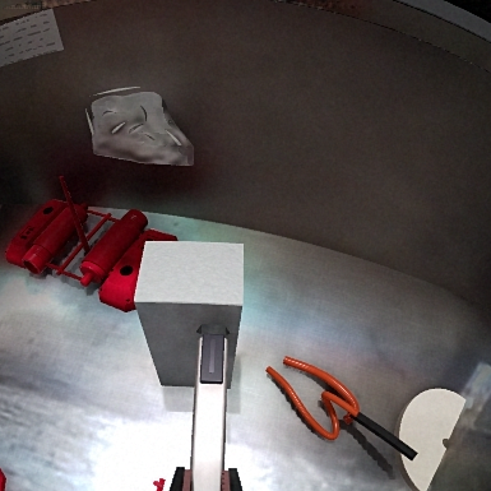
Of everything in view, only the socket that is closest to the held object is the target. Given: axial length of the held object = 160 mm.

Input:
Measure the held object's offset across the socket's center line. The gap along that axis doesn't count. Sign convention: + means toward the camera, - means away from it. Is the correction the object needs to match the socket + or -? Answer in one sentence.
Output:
The correction is -.
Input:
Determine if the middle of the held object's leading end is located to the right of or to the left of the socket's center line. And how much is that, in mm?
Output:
0.3 mm right
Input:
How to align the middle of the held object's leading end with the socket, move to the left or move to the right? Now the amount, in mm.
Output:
0.3 mm left
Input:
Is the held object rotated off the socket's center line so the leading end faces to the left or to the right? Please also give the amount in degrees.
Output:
0°
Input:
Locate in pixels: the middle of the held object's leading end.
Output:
(213, 337)
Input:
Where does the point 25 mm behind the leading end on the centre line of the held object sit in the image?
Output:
(210, 379)
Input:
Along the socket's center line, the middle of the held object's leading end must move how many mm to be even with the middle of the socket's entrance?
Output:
7.0 mm
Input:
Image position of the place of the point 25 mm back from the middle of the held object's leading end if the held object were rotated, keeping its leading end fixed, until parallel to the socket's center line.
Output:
(210, 379)
